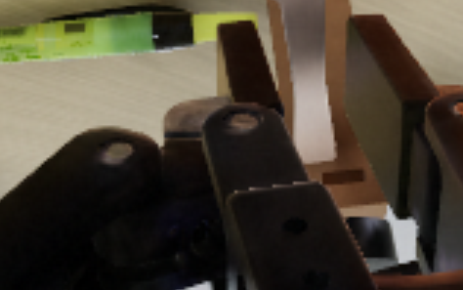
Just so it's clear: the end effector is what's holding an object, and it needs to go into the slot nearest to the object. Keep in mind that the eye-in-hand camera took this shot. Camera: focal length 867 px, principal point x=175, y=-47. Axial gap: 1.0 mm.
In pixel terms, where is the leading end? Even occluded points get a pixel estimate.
x=315, y=157
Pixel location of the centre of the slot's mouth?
x=343, y=177
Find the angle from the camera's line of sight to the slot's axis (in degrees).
15
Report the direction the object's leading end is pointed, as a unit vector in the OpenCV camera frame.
[0.16, 0.48, 0.86]
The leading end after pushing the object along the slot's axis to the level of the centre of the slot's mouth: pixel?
x=315, y=158
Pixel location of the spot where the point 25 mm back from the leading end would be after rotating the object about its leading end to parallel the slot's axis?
x=313, y=130
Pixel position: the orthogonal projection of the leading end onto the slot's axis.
x=343, y=176
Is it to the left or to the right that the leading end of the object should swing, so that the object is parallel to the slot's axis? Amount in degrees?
0°
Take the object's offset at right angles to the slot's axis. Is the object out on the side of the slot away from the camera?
Yes
